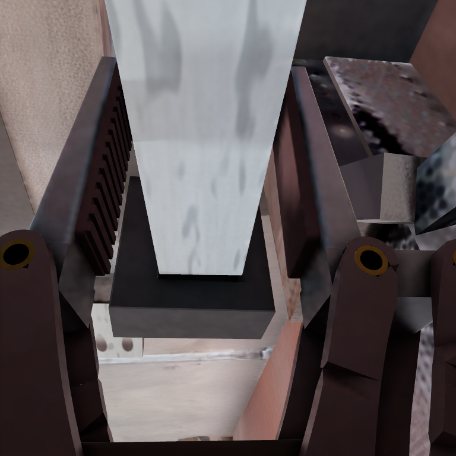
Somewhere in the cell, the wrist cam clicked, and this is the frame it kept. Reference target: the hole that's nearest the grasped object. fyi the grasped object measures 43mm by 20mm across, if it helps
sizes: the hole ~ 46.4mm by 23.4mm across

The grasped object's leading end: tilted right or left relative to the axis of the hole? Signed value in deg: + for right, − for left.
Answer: 4
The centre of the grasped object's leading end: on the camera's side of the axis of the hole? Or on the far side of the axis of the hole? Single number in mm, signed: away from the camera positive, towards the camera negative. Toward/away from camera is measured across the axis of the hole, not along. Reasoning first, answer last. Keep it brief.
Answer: Leading end at (201, 257), hole at (202, 262)
Gap along the axis ≈ 4.0 mm
Pushed straight in, it lands at (200, 262)
Its miss has a component of 0.4 px towards the camera
Scale that way ≈ 1.52 px/mm
Offset = 0.4 / 1.52 = 0.3 mm
=> -0.3
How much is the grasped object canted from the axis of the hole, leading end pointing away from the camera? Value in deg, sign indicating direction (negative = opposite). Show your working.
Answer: Leading end at (201, 257)
50 mm back along its center line: (202, 202)
If it were straight, that would be at (213, 190)
The difference has a component of 12.3 px towards the camera
At about 1.66 px/mm, that's 12.3 / 1.66 = 7.4 mm
Its rear end leans asin(7.4 / 50) = 9° that way, so its leading end points away from the camera
=> 9
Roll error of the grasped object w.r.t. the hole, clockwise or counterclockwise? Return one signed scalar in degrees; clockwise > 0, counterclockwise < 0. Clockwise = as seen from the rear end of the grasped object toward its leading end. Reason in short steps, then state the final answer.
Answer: Across its leading end, its midline runs from (160, 257) to (241, 258)
Matched to the hole, that would run from (160, 258) to (241, 257)
So it's rolled about 1° clockwise
=> 1
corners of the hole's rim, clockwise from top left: (159, 242), (242, 247), (245, 282), (157, 278)
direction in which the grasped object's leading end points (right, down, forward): [-0.07, 0.53, 0.84]
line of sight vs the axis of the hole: 35 deg
